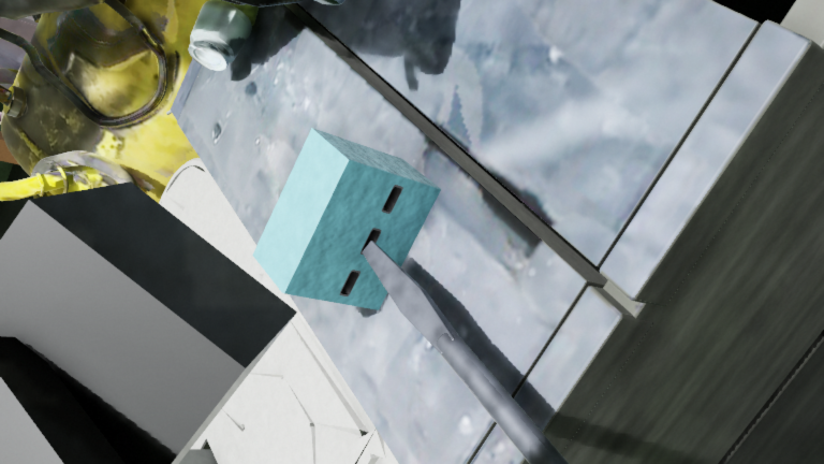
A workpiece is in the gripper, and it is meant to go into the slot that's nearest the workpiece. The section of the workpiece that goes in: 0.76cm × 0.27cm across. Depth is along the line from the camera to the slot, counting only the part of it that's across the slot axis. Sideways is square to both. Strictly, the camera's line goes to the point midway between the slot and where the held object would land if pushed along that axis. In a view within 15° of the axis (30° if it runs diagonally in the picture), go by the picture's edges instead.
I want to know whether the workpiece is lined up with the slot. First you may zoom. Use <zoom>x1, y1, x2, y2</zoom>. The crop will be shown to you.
<zoom>310, 190, 420, 300</zoom>
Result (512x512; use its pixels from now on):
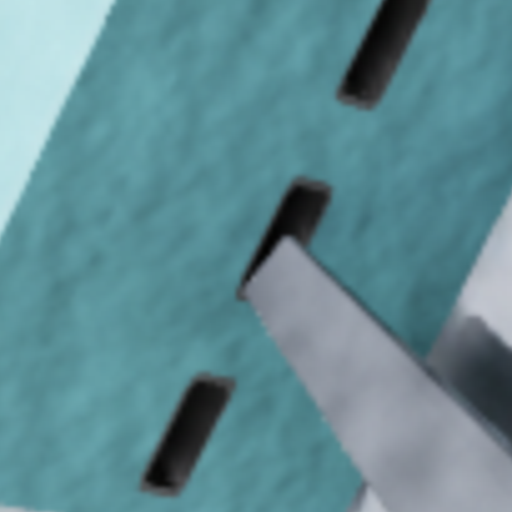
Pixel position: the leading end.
(267, 263)
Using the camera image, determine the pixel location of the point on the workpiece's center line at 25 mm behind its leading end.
(446, 476)
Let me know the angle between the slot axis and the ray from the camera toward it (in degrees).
43°
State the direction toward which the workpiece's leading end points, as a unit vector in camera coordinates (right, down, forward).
[-0.48, -0.51, 0.71]
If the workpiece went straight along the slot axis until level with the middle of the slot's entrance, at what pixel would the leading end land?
(246, 242)
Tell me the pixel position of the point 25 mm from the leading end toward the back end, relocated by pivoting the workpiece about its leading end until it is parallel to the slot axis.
(463, 457)
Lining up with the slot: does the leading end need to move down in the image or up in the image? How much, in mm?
up, 1.8 mm
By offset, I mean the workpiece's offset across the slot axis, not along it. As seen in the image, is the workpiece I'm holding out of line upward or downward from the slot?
downward
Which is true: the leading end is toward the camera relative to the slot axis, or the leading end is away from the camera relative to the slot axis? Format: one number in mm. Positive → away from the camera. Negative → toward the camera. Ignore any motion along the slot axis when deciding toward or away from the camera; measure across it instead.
-2.4
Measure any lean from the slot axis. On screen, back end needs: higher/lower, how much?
Higher, 4°
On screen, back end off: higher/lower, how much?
Lower, 4°
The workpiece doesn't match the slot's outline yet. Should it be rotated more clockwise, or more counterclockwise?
It should be rotated more counterclockwise.
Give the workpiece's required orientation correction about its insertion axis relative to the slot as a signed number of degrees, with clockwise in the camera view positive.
-13°
